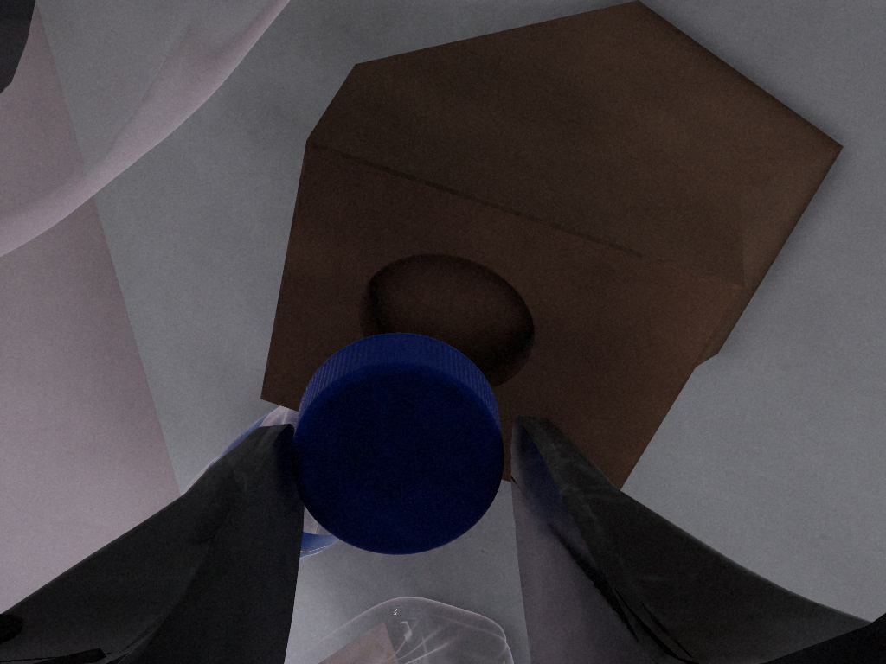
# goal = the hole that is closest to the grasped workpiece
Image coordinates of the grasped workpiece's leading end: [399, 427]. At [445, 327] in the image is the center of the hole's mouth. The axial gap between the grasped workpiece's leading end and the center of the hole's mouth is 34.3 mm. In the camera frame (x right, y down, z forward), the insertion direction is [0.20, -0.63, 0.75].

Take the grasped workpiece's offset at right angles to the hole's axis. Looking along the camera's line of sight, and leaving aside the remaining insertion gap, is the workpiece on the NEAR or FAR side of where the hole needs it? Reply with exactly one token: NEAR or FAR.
NEAR
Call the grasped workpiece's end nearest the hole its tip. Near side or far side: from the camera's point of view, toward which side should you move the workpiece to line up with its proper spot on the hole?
Far side
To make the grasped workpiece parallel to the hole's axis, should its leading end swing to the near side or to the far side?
Near side
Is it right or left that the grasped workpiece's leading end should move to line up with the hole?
Right
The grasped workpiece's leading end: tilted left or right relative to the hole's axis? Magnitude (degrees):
Left, 7°
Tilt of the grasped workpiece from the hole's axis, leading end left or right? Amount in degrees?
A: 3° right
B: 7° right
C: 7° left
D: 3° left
C
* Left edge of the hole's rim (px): [360, 299]
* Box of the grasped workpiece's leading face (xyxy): [297, 331, 499, 515]
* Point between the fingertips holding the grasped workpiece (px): [399, 396]
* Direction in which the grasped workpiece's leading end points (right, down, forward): [-0.03, -0.33, 0.94]
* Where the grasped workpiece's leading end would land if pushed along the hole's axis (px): [444, 290]
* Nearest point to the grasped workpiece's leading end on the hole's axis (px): [401, 464]
